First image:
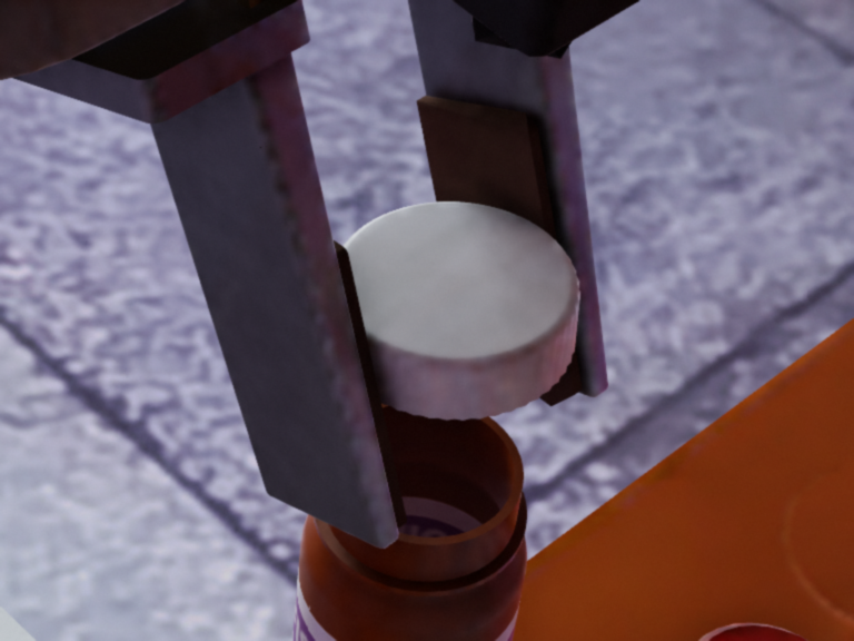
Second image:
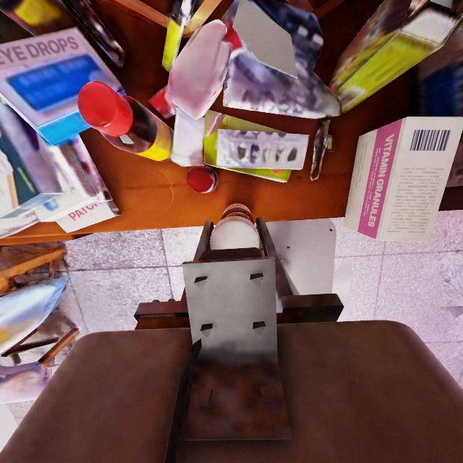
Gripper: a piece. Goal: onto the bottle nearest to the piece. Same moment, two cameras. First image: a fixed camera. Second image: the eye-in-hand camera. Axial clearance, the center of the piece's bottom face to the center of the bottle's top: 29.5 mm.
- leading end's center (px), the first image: (451, 332)
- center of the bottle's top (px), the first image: (425, 467)
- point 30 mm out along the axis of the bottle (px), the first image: (444, 335)
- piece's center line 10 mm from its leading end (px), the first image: (454, 282)
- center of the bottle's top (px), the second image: (237, 229)
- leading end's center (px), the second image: (235, 238)
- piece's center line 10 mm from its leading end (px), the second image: (234, 243)
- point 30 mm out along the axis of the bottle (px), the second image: (237, 238)
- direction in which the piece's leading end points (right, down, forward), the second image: [0.02, -0.32, 0.95]
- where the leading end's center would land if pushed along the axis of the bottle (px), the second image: (235, 229)
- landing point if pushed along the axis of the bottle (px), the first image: (433, 462)

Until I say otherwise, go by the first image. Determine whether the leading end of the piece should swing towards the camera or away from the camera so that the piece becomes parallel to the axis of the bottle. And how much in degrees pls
3° away

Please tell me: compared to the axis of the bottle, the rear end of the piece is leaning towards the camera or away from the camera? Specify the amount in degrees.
3° away

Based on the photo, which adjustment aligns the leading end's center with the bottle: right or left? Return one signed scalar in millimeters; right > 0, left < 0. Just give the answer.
-1.0

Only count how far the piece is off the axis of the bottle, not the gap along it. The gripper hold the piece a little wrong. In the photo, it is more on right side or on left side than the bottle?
Right side

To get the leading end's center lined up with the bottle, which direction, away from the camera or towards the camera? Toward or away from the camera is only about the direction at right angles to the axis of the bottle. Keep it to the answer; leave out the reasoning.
towards

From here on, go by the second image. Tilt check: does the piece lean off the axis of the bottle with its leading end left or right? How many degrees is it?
0°
